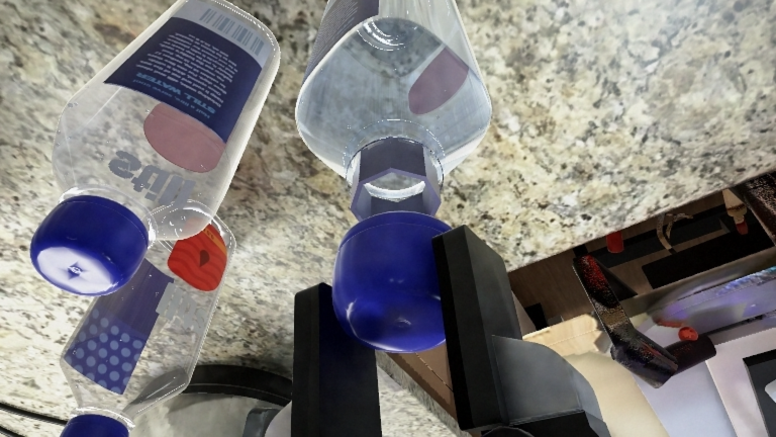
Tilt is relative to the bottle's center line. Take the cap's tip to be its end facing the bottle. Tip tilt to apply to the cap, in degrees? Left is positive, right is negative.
+1.9°
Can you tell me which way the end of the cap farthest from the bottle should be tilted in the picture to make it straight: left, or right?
Right
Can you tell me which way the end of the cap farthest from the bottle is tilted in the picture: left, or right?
Left
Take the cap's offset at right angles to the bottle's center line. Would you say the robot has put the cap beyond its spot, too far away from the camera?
No
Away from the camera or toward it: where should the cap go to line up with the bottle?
Away from it
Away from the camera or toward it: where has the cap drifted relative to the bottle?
Toward it
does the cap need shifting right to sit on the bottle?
no
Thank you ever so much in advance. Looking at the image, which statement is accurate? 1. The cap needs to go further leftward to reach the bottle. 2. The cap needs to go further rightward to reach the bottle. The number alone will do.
1
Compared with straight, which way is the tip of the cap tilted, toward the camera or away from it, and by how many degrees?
Toward the camera, 5.9°
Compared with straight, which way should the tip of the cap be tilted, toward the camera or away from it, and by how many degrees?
Away from the camera, 5.9°
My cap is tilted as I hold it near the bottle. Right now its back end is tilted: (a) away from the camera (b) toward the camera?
a
